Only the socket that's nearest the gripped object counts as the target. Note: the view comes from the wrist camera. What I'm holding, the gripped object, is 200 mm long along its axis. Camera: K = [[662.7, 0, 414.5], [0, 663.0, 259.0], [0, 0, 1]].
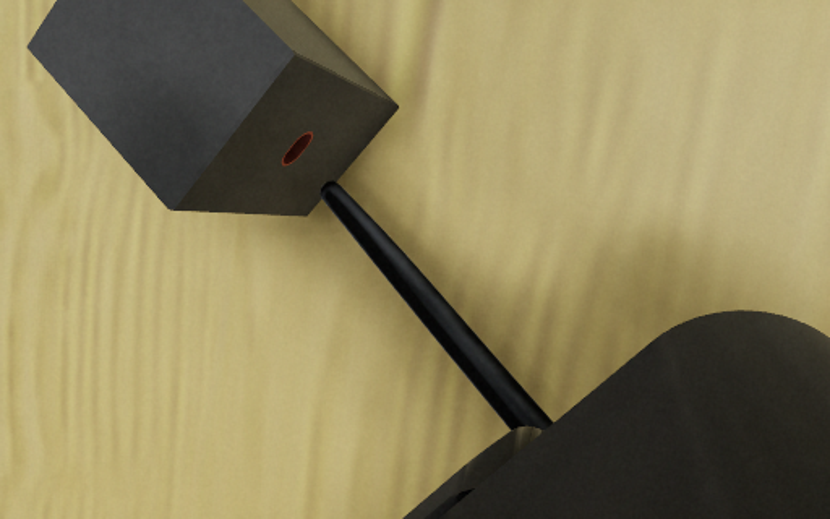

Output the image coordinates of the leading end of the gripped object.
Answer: [324, 184]

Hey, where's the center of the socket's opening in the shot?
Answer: [297, 149]

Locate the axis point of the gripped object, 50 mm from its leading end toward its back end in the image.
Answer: [492, 383]

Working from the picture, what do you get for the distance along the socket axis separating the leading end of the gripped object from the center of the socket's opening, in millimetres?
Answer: 5.7 mm

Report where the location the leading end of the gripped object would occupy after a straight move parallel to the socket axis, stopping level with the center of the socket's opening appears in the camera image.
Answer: [305, 165]

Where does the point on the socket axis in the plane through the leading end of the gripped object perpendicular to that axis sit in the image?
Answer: [317, 169]

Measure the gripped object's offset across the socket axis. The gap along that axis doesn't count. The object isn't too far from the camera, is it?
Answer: Yes, it is.
